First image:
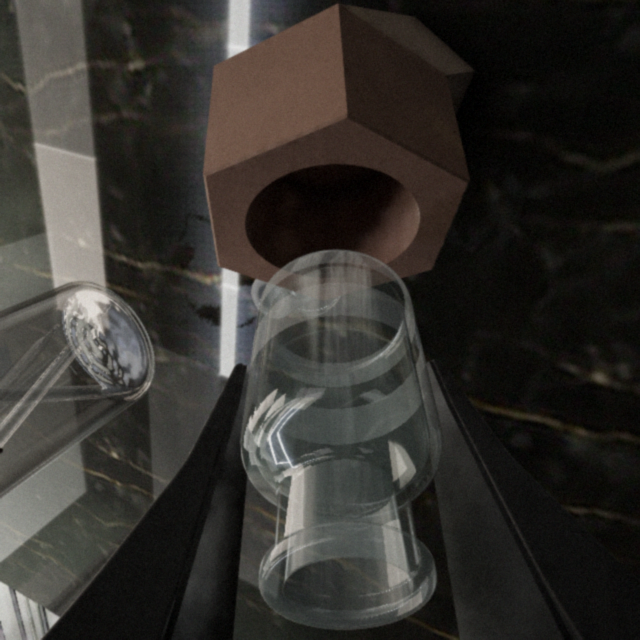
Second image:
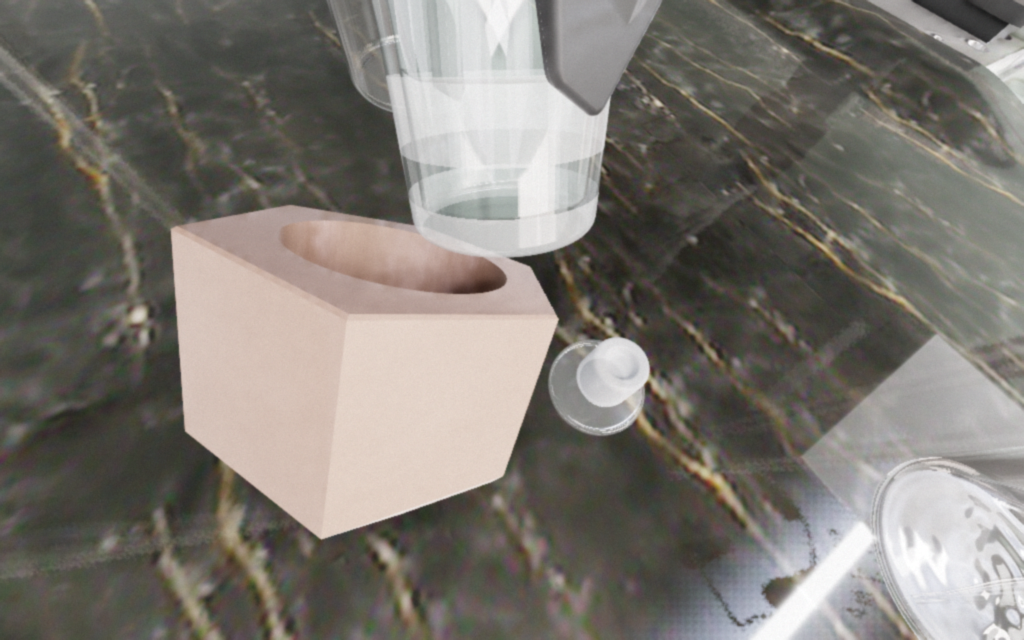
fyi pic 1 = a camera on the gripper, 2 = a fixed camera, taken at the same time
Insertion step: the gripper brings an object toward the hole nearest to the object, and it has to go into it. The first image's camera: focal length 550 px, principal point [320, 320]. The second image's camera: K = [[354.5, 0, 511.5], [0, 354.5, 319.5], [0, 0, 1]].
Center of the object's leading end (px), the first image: [334, 310]
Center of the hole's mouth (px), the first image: [332, 228]
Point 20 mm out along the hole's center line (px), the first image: [336, 293]
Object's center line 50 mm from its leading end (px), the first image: [341, 448]
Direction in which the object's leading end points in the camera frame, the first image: [-0.01, -0.62, 0.79]
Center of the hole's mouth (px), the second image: [404, 252]
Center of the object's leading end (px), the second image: [504, 223]
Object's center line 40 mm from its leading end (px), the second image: [498, 13]
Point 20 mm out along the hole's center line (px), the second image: [421, 151]
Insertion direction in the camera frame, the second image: [-0.27, 0.90, 0.35]
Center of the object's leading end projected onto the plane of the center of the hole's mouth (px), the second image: [495, 260]
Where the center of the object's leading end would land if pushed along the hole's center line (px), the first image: [333, 282]
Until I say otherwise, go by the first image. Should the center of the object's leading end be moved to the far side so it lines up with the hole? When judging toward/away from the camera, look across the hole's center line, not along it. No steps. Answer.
No
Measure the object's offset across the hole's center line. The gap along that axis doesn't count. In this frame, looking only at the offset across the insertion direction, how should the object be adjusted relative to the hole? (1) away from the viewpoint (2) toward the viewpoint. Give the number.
2
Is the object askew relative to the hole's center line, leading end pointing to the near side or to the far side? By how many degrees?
Far side, 22°
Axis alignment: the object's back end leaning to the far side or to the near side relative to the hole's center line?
Near side
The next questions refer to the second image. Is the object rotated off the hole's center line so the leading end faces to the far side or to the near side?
Far side
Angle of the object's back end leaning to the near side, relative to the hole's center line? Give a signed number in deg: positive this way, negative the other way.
14
